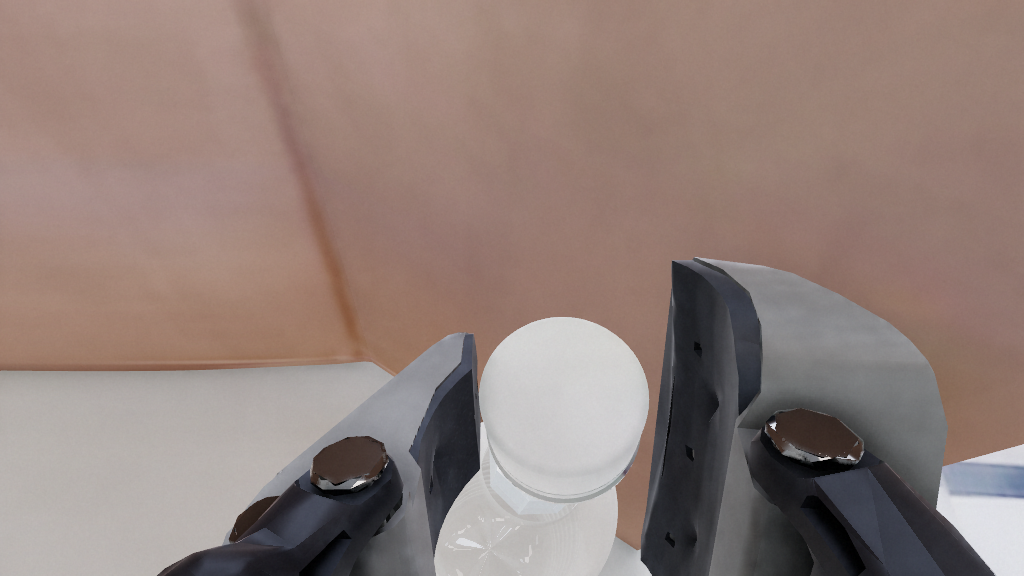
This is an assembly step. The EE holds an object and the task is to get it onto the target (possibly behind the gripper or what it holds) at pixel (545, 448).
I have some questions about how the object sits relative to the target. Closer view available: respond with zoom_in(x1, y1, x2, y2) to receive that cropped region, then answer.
zoom_in(470, 290, 730, 550)
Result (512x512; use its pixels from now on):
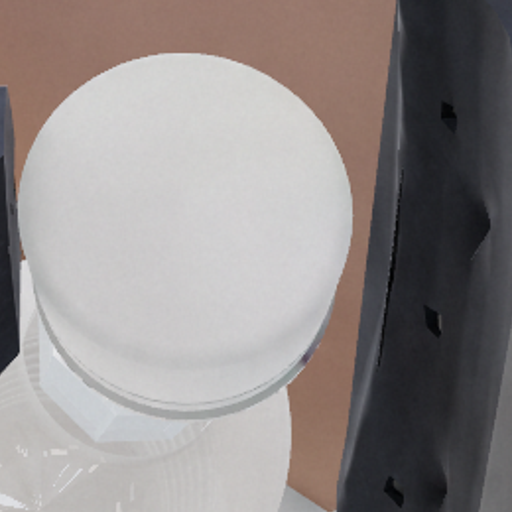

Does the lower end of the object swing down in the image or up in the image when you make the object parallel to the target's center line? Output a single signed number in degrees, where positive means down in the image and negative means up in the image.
0

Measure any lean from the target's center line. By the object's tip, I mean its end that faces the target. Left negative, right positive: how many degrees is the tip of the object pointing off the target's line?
12°

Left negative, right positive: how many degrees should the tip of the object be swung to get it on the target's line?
-12°
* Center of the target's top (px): x=149, y=311
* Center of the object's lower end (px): x=181, y=263
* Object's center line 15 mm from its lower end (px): x=181, y=213
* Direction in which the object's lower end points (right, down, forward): [0.09, 0.54, 0.84]
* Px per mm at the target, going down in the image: 8.2
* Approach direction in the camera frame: [-0.12, 0.53, 0.84]
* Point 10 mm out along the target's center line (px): x=164, y=287
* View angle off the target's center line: 18 deg
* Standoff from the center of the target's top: 19.2 mm
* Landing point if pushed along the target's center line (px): x=151, y=312
